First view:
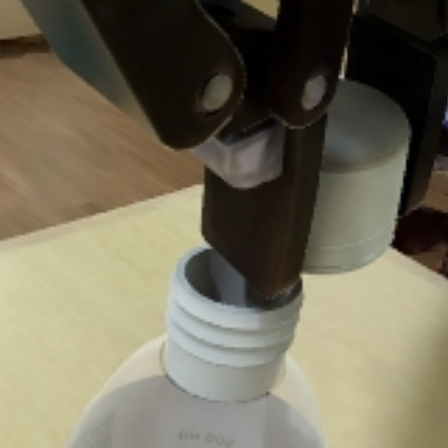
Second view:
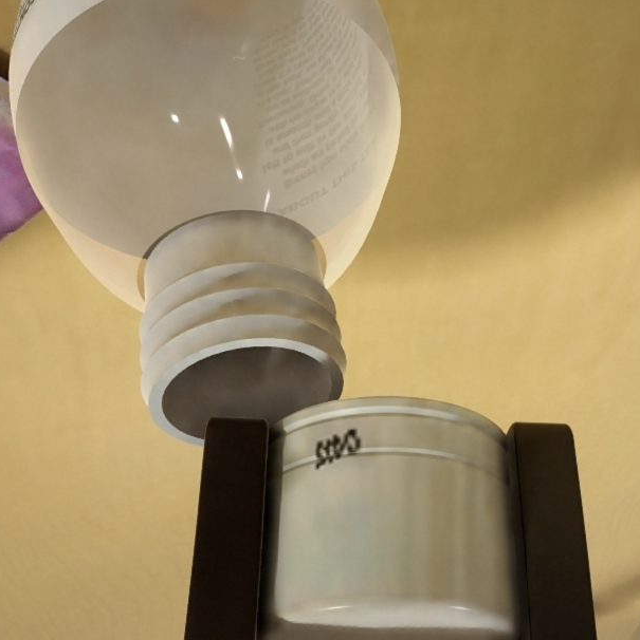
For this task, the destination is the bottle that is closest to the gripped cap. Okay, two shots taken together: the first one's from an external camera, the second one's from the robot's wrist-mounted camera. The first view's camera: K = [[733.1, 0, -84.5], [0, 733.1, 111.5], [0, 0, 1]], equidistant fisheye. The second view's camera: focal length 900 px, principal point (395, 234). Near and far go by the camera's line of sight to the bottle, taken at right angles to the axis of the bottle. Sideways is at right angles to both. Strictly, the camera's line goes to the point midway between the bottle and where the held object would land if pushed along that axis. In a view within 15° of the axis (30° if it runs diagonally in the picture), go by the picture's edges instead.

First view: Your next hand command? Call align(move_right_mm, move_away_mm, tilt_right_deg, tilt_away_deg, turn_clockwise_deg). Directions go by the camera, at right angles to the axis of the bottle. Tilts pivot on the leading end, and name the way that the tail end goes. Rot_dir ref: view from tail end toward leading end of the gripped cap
align(-13.0, -10.4, 3, 12, 0)
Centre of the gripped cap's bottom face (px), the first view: (316, 219)
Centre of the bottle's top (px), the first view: (239, 274)
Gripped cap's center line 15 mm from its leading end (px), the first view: (324, 155)
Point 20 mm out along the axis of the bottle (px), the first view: (254, 179)
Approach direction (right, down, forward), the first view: [0.06, 0.94, 0.34]
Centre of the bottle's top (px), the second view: (248, 397)
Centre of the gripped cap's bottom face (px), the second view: (384, 452)
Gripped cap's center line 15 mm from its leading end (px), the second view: (385, 570)
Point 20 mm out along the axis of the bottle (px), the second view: (265, 543)
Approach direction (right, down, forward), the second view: [-0.21, -0.72, 0.66]
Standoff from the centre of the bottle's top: 9 mm
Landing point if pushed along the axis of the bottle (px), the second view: (371, 393)
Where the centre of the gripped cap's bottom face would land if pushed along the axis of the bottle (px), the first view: (308, 258)

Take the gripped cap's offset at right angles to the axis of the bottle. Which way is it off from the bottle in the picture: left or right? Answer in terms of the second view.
Right

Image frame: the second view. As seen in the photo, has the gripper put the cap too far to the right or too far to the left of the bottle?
It has put it too far to the right.
